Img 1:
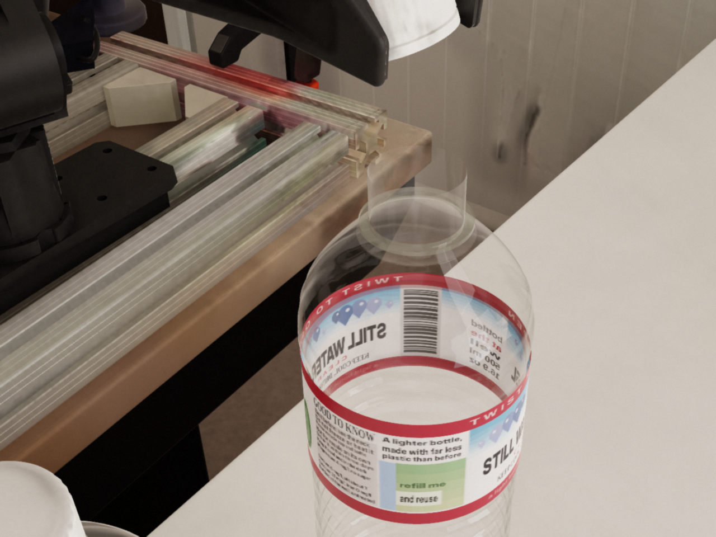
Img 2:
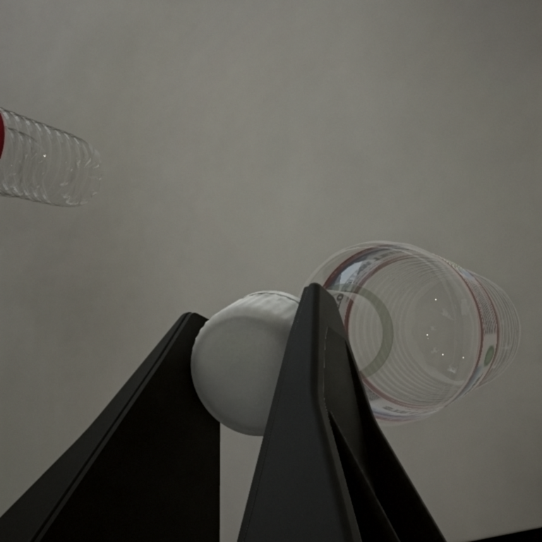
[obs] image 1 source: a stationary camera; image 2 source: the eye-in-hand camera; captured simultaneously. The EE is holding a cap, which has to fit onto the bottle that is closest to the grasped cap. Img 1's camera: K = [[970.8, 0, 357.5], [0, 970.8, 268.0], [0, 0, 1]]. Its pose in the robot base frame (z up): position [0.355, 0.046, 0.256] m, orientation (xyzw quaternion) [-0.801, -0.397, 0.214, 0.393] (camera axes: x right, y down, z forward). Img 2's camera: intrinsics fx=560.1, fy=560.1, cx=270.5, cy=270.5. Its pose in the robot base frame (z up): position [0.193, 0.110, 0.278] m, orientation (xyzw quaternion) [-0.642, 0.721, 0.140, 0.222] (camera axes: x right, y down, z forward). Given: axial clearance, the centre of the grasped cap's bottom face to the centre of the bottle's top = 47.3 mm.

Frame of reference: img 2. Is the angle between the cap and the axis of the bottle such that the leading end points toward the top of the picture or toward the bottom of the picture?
up
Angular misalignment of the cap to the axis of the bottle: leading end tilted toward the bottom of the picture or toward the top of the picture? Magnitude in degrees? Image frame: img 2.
15 degrees up
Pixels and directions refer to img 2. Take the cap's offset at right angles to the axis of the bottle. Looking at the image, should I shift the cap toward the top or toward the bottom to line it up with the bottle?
Shift it toward the top of the image.
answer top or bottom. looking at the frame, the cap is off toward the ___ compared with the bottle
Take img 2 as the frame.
bottom
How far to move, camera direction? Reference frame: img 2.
2.0 mm away from the camera.
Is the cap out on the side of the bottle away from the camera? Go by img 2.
No
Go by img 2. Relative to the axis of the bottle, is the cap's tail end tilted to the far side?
no
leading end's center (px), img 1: [399, 37]
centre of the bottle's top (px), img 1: [416, 216]
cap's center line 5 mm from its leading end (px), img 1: [393, 16]
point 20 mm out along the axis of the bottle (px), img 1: [416, 147]
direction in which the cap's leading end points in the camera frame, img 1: [0.31, 0.82, 0.47]
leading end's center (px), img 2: [273, 352]
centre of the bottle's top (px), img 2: [344, 332]
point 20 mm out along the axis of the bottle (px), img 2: [315, 333]
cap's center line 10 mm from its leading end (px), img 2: [258, 366]
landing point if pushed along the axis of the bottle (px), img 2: [351, 345]
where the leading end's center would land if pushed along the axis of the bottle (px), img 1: [400, 212]
